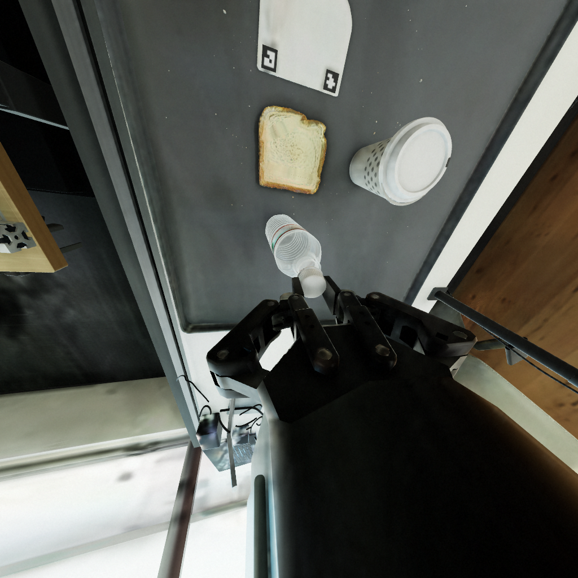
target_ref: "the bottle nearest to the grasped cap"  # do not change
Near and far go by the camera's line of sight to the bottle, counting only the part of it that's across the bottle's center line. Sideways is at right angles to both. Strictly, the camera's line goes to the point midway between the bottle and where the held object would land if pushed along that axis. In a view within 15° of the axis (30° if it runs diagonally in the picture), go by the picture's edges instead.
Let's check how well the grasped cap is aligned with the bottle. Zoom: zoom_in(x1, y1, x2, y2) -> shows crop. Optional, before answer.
zoom_in(270, 240, 370, 340)
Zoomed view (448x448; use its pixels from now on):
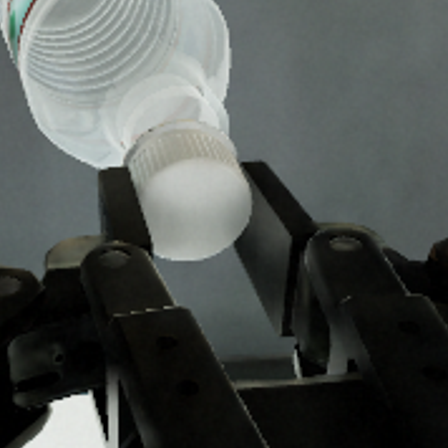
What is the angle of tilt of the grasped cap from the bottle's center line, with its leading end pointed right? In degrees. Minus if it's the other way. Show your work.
Leading end at (178, 173)
10 mm back along its center line: (187, 197)
If it were straight, that would be at (191, 195)
The difference has a component of 5.0 px left
At about 4.74 px/mm, that's 5.0 / 4.74 = 1.1 mm
Its back end leans asin(1.1 / 10) = 6° that way, so its leading end points right
So: 6
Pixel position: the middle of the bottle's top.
(175, 139)
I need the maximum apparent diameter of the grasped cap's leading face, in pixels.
123
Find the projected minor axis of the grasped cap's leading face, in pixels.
102
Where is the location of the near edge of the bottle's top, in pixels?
(152, 104)
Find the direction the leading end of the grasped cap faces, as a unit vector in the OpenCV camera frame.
[-0.09, -0.56, 0.83]
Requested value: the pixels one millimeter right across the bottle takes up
4.3
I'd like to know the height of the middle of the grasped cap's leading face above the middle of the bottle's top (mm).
11.5
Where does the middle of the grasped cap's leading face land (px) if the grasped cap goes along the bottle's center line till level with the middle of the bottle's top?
(163, 150)
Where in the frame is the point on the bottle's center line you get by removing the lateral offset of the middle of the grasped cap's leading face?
(190, 161)
